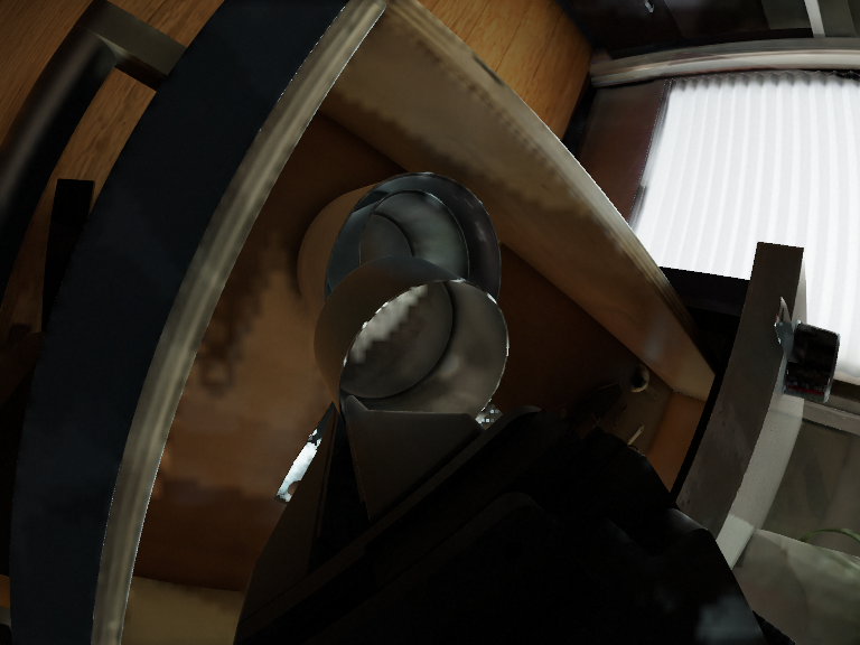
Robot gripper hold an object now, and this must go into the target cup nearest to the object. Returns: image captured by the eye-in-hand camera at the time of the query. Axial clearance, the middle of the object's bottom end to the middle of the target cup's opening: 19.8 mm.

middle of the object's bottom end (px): (389, 332)
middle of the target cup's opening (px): (421, 278)
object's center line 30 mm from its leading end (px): (433, 374)
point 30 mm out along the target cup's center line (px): (471, 288)
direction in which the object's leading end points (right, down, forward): [-0.48, -0.37, 0.79]
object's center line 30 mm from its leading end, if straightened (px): (444, 354)
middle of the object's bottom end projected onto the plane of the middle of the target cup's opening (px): (362, 320)
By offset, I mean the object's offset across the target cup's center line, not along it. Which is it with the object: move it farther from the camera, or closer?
Move it farther from the camera, 20.6 mm.
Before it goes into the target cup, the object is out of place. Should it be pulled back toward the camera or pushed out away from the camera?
Pushed out
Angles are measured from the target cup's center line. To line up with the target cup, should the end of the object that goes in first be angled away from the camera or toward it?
toward
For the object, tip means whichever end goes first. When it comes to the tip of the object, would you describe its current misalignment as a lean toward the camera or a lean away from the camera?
Away
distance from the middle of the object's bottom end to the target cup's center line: 29.8 mm
